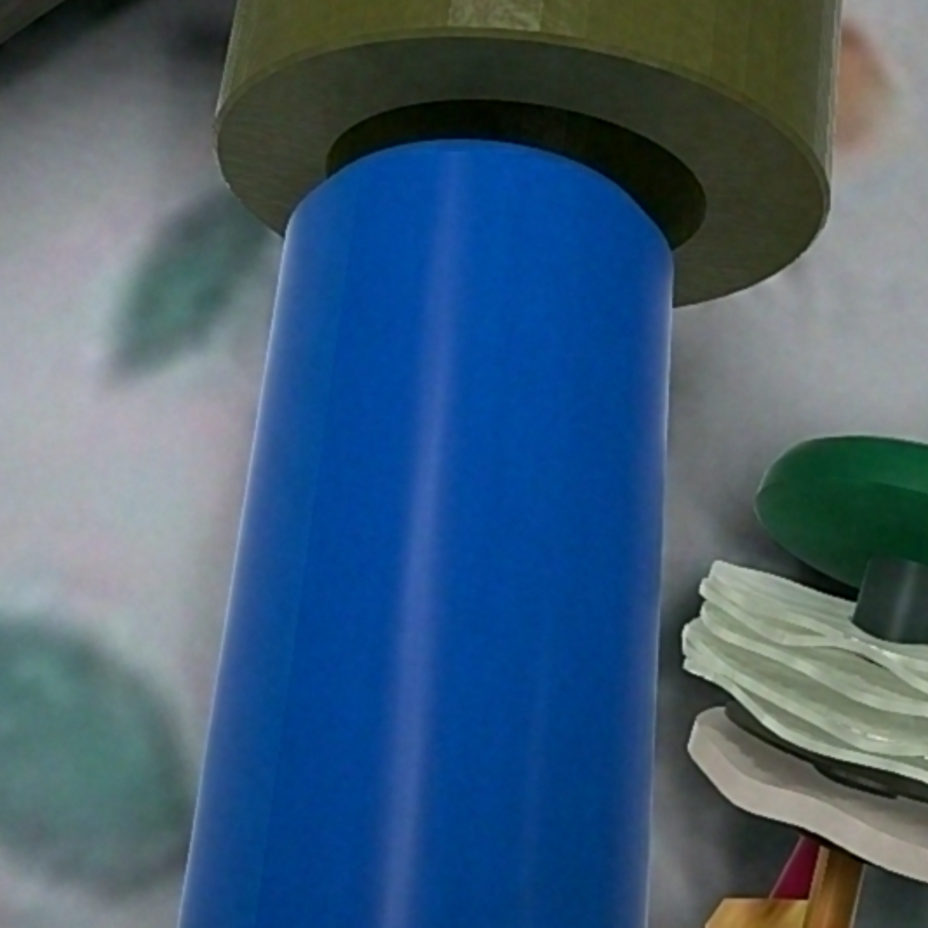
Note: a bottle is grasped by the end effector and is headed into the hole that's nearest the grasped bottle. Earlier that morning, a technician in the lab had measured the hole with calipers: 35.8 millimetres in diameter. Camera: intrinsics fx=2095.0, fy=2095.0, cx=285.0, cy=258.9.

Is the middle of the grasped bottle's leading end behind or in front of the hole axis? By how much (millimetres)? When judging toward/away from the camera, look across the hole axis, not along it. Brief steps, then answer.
Leading end at (479,236), hole at (513,192)
Gap along the axis ≈ 6.8 mm
Pushed straight in, it lands at (488,170)
Its miss has a component of 19.5 px toward the viewer
Scale that way ≈ 4.78 px/mm
Offset = 19.5 / 4.78 = 4.1 mm
Final answer: In front, 4.1 mm
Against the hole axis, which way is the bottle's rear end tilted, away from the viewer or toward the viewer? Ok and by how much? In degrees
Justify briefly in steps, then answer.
If it were straight, the bottle would be seen about 65° from end-on
It's seen about 58° from end-on
Its rear end leans 65 - 58 = 7° toward the viewer, so its leading end points away from the viewer
Final answer: Toward, 7 degrees
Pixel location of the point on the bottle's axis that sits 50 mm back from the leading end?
(427,770)
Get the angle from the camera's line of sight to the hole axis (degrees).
64 degrees
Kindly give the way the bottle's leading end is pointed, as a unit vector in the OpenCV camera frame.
[0.13, -0.85, 0.51]
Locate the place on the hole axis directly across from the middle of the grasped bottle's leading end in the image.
(505,258)
